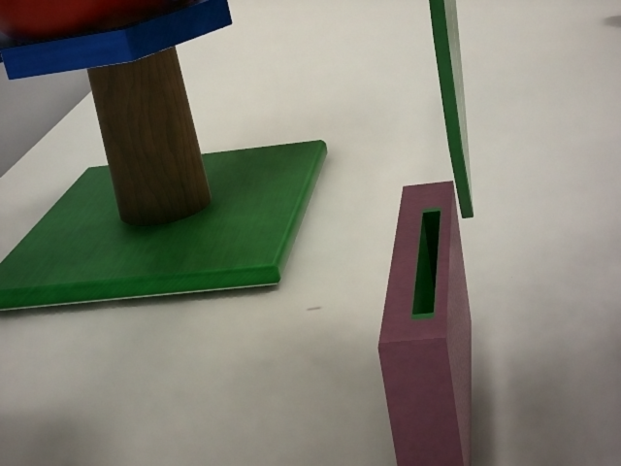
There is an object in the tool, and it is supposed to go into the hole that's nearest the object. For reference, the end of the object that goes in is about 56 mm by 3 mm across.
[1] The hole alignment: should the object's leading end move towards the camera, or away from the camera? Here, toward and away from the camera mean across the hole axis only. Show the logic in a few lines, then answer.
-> Bottom at (467, 217), hole at (427, 257)
Gap along the axis ≈ 0.3 mm
Pushed straight in, it lands at (467, 219)
Its miss has a component of 33.0 px away from the camera
Scale that way ≈ 1.62 px/mm
Offset = 33.0 / 1.62 = 20.4 mm
Answer: Towards
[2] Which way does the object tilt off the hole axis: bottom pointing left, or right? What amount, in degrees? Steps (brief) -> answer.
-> Bottom at (467, 217)
30 mm back along its center line: (455, 100)
If it were straight, that would be at (453, 103)
The difference has a component of 2.2 px right
At about 4.19 px/mm, that's 2.2 / 4.19 = 0.5 mm
Its top leans asin(0.5 / 30) = 1° that way, so its bottom points left
Answer: 1° left
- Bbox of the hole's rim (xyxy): [412, 210, 440, 314]
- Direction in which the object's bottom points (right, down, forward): [0.14, 0.94, 0.30]
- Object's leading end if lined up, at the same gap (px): (427, 256)
